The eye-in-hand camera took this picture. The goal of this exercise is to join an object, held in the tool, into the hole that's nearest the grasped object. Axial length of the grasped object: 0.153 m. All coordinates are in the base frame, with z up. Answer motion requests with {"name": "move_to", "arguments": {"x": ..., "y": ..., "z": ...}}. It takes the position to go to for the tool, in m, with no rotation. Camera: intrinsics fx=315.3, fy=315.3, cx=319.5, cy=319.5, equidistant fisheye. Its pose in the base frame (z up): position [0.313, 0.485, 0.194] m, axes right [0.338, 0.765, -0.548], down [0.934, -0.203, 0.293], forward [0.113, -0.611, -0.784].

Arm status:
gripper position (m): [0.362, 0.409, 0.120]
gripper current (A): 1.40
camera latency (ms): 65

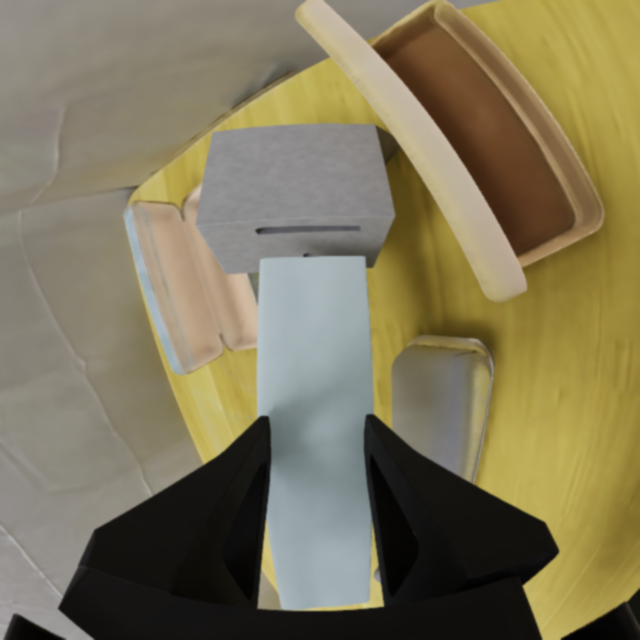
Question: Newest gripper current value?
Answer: 1.40 A
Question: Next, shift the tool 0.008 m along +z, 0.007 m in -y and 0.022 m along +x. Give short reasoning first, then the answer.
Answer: Now at [0.362, 0.409, 0.120]
Move by [0.022, -0.007, 0.008]
x: 0.362 + 0.022 = 0.384
y: 0.409 - 0.007 = 0.402
z: 0.120 + 0.008 = 0.128
Answer: {"name": "move_to", "arguments": {"x": 0.384, "y": 0.402, "z": 0.128}}
